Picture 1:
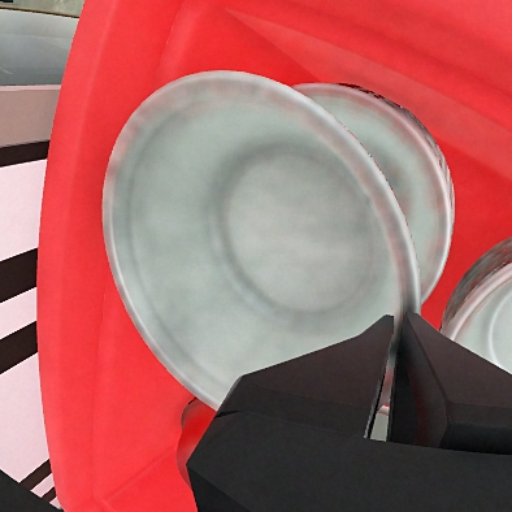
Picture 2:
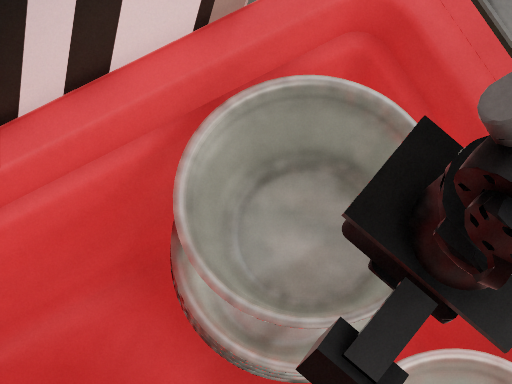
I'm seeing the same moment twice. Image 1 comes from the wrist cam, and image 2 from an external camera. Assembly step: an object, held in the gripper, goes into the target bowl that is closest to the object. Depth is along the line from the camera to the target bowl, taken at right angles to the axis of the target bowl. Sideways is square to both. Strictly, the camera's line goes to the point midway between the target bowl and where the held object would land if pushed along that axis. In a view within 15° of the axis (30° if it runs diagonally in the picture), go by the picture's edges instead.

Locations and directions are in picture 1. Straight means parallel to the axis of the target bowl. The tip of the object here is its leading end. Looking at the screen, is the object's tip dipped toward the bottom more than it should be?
No

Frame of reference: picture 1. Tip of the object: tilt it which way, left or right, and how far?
8° to the left

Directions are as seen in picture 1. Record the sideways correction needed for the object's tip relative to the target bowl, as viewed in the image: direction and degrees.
Left, 8°

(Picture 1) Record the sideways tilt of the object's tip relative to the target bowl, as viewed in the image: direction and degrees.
Right, 8°

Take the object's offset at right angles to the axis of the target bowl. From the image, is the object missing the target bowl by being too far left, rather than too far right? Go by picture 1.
No

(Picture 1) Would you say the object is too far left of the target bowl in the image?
No

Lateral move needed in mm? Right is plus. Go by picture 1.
-1.0 mm
